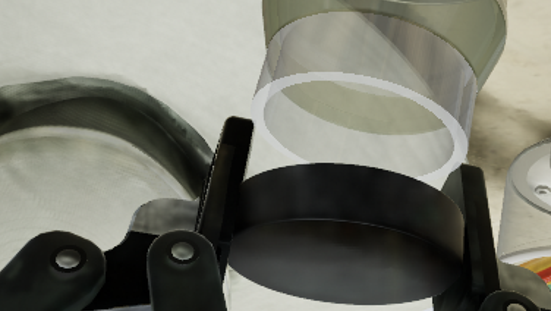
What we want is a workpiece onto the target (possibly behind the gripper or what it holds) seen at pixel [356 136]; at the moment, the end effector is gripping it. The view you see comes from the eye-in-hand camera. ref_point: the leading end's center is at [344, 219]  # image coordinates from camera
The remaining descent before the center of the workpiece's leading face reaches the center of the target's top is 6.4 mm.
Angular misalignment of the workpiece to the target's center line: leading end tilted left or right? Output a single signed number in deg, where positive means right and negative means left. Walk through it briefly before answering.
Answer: Leading end at [344, 219]
10 mm back along its center line: [340, 262]
If it were straight, that would be at [334, 262]
The difference has a component of 6.0 px right
At about 4.81 px/mm, that's 6.0 / 4.81 = 1.2 mm
Its tail end leans asin(1.2 / 10) = 7° that way, so its leading end points left
Final answer: -7
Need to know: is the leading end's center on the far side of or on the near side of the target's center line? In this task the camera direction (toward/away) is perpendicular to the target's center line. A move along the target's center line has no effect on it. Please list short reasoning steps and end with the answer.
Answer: Leading end at [344, 219], target at [356, 136]
Gap along the axis ≈ 6.4 mm
Pushed straight on, it lands at [350, 192]
Its miss has a component of 54.9 px to the far side
Scale that way ≈ 2.14 px/mm
Offset = 54.9 / 2.14 = 25.7 mm
Final answer: Far side
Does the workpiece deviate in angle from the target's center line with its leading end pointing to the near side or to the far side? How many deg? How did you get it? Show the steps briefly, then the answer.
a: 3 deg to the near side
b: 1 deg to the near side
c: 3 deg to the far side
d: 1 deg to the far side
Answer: If it were straight, the workpiece would be seen about 69° from end-on
It's seen about 66° from end-on
Its tail end leans 69 - 66 = 3° to the near side, so its leading end points to the far side
Final answer: c
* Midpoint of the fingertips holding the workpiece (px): [345, 161]
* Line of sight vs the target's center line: 62 deg
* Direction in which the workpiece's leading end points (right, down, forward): [0.11, -0.89, 0.44]
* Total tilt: 8 deg
